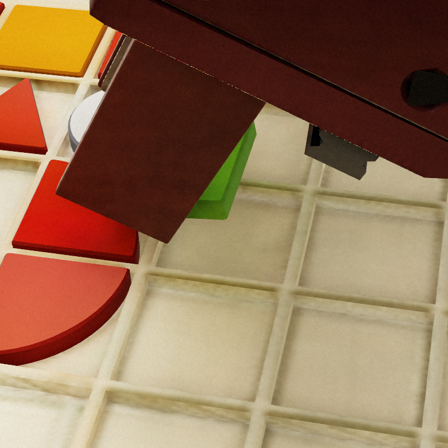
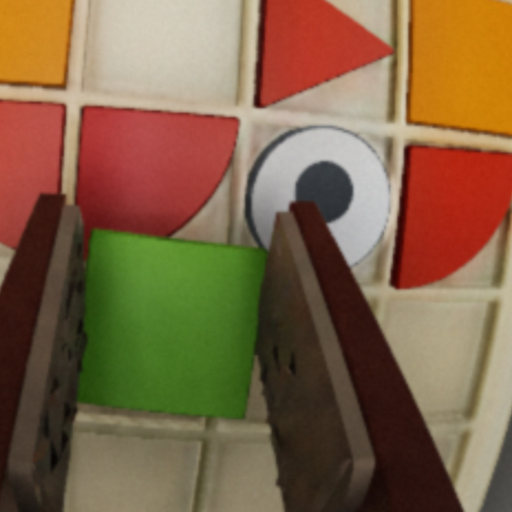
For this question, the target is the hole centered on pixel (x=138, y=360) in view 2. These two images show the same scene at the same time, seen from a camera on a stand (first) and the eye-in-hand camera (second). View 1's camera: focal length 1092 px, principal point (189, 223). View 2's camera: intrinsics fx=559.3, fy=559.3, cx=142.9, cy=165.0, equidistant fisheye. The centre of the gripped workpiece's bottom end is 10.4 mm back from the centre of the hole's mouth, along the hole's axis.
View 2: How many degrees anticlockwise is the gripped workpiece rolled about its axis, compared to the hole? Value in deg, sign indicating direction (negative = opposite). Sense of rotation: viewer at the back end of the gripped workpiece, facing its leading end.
-2.1
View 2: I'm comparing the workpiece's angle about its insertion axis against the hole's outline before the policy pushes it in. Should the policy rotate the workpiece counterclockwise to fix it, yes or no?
Yes.
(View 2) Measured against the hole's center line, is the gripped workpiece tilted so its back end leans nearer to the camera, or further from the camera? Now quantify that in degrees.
nearer, 8.4°
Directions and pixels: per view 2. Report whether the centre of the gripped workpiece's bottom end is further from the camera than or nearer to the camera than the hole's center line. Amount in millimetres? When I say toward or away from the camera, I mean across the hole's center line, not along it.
nearer, 10.1 mm
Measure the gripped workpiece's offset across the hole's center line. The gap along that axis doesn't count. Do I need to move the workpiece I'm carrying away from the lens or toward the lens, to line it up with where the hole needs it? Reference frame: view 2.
I need to move it away from the lens.
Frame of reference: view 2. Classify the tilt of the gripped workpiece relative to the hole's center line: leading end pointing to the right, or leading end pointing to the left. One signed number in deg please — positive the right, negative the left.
-1.0
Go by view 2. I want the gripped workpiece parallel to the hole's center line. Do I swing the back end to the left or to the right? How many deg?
left, 1.0°
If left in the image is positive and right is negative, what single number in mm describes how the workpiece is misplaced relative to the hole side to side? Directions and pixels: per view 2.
-5.0 mm
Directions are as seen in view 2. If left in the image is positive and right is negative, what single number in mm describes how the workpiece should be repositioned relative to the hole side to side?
+5.0 mm
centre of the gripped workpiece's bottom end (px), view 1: (180, 172)
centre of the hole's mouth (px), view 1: (229, 228)
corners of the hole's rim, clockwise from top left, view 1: (180, 177), (305, 192), (283, 284), (149, 266)
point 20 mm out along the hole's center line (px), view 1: (226, 155)
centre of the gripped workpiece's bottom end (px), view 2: (168, 323)
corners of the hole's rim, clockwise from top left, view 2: (67, 279), (222, 292), (204, 431), (59, 419)
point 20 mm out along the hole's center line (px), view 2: (136, 412)
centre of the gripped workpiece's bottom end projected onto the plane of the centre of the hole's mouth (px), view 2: (165, 304)
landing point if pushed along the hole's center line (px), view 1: (183, 209)
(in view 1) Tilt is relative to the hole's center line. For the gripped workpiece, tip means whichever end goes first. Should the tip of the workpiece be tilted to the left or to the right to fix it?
The tip should be tilted to the left.
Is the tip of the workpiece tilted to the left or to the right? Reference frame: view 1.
The tip is tilted to the right.
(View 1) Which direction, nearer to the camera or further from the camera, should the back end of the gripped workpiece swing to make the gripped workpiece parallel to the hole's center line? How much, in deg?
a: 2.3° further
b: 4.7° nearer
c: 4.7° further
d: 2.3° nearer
d
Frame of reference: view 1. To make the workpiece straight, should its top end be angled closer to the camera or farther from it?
It should be angled closer to the camera.
